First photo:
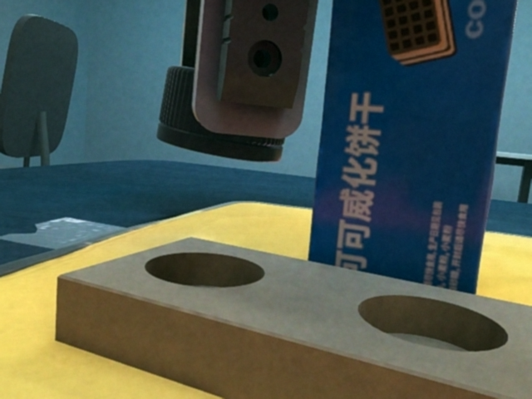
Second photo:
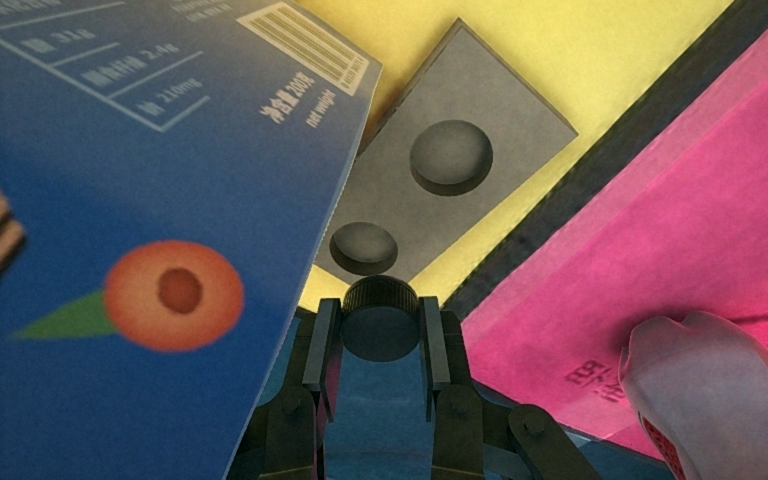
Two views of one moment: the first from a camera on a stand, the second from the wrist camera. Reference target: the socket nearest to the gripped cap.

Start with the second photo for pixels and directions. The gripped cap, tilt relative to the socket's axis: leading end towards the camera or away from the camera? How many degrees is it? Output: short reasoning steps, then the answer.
Leading end at x=381, y=304
10 mm back along its center line: x=380, y=322
If it were straight, that would be at x=378, y=323
The difference has a component of 1.8 px towards the camera
At about 1.76 px/mm, that's 1.8 / 1.76 = 1.0 mm
Its back end leans asin(1.0 / 10) = 6° that way, so its leading end points away from the camera
=> 6° away
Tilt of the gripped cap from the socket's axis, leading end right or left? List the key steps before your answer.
Leading end at x=381, y=304
10 mm back along its center line: x=380, y=322
If it were straight, that would be at x=378, y=323
The difference has a component of 1.4 px right
At about 2.65 px/mm, that's 1.4 / 2.65 = 0.5 mm
Its back end leans asin(0.5 / 10) = 3° that way, so its leading end points left
=> left
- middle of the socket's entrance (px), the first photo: x=205, y=268
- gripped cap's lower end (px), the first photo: x=219, y=149
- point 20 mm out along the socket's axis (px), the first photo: x=211, y=195
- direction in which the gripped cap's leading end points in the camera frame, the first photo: [-0.20, 0.96, 0.19]
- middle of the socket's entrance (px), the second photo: x=363, y=250
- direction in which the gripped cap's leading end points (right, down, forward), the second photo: [0.02, -0.53, 0.85]
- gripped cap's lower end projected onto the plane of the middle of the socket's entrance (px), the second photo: x=387, y=252
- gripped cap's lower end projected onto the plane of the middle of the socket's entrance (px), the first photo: x=208, y=281
